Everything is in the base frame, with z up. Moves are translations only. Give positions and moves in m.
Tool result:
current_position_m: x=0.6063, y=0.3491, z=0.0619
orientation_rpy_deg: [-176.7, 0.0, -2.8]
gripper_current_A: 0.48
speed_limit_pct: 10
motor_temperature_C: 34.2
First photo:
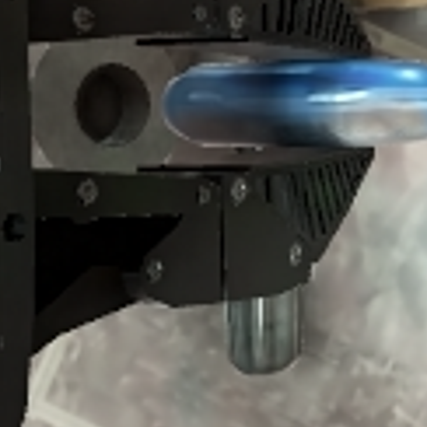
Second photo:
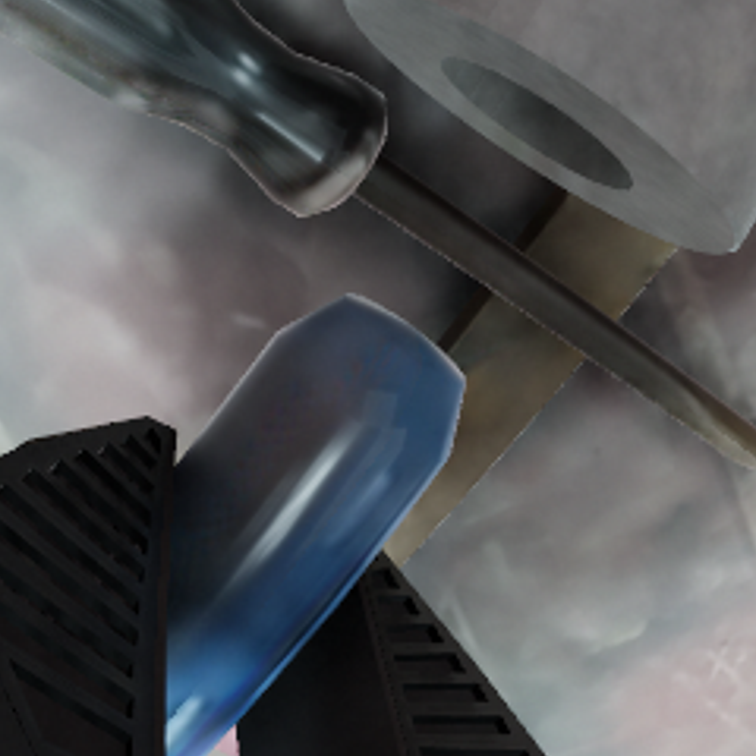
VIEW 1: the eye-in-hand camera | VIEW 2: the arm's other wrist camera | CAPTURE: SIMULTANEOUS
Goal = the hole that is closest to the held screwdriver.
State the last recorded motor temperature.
34.2 C
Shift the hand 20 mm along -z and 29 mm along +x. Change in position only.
x=0.0290, y=0.0000, z=-0.0200
